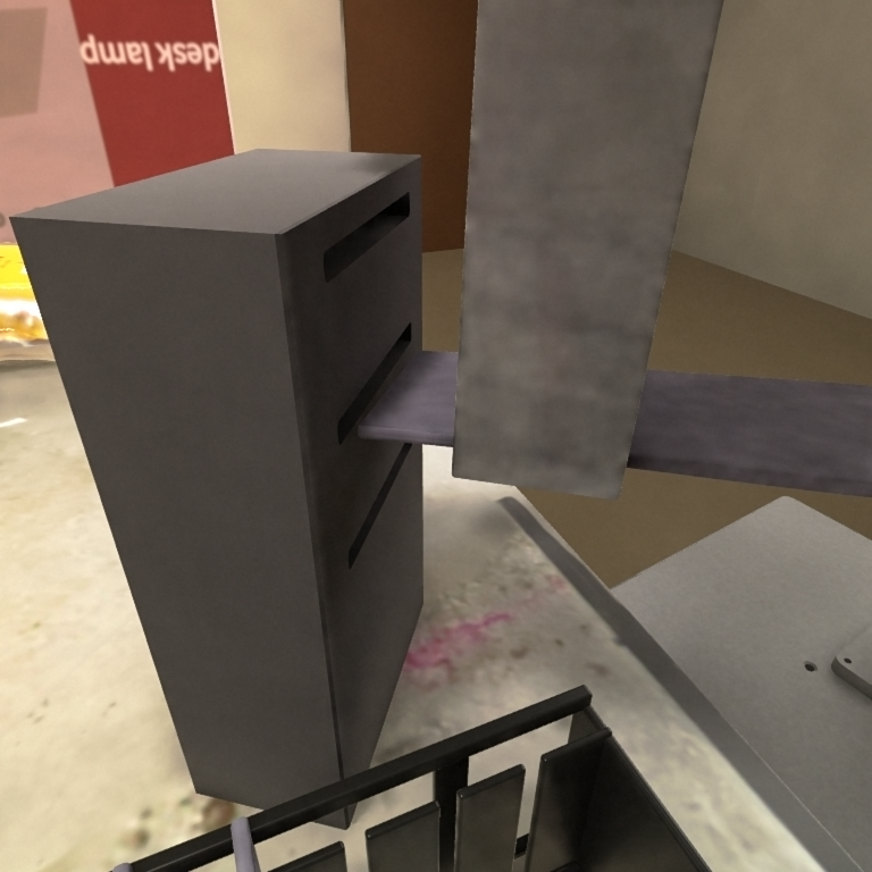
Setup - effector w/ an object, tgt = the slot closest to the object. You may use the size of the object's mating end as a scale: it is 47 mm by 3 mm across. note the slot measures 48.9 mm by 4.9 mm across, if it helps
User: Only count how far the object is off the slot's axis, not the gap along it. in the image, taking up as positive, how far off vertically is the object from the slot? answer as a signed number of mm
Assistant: -2 mm
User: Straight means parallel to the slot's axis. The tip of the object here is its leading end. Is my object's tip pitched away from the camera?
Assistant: No.
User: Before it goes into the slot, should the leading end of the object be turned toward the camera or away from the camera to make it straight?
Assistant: away
